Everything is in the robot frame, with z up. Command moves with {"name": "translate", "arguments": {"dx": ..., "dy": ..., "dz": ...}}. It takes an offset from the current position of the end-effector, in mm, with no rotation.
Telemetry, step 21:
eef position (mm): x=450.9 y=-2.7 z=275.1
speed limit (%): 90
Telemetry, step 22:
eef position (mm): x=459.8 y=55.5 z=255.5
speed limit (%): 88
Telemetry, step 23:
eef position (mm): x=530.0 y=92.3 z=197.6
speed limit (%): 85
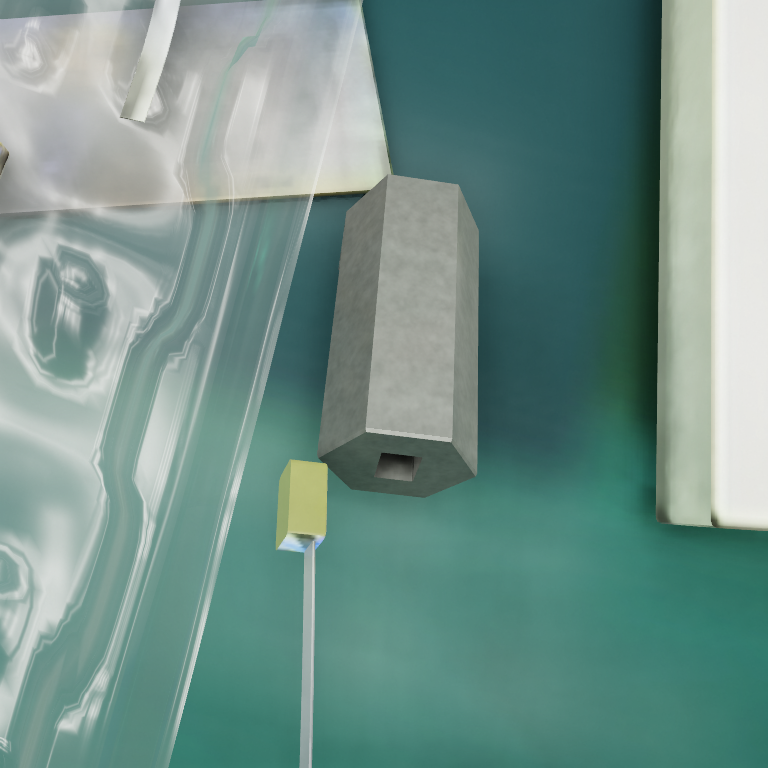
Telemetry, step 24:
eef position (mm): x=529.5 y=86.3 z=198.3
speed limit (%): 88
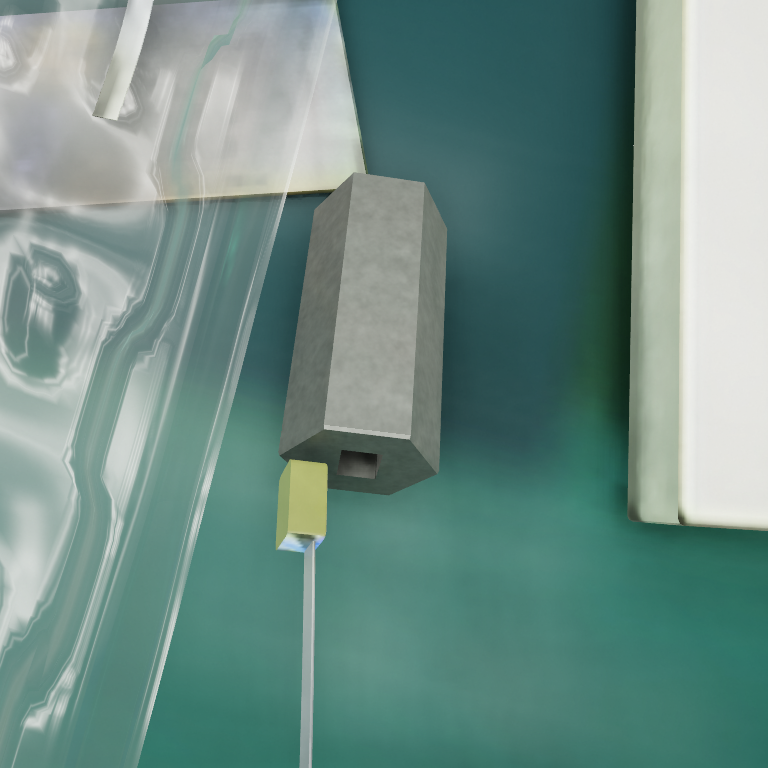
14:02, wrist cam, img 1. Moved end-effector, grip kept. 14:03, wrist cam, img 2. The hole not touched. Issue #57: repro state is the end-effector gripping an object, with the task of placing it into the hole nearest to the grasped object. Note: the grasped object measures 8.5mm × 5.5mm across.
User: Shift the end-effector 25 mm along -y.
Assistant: {"name": "translate", "arguments": {"dx": 0.0, "dy": -25.0, "dz": 0.0}}
